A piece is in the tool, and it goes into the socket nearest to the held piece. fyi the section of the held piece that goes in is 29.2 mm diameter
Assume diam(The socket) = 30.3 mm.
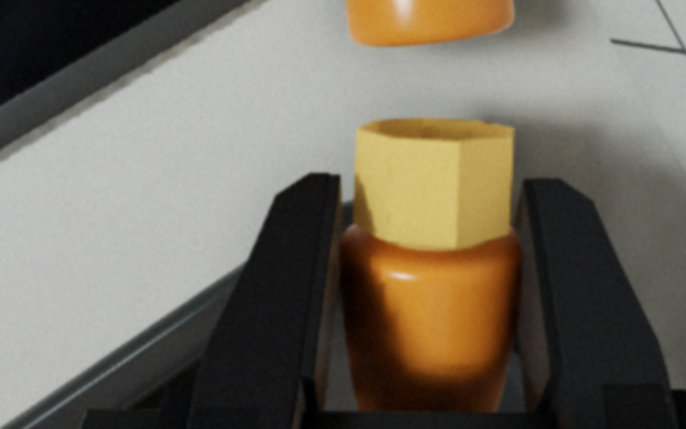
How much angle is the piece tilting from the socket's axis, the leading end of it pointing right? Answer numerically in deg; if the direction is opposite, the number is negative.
9
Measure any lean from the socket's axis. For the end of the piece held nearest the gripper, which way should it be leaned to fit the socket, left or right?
right
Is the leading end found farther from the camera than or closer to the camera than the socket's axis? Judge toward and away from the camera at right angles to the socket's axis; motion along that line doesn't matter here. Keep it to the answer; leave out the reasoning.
Closer
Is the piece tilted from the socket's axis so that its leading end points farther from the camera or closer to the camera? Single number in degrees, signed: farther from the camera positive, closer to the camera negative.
5
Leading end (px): (437,128)
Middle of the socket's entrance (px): (433,35)
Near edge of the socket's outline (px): (434,43)
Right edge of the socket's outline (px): (502,27)
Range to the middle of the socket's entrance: 14.1 cm
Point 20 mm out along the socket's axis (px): (443,123)
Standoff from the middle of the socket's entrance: 16.2 mm
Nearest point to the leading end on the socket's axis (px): (441,107)
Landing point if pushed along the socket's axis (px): (428,45)
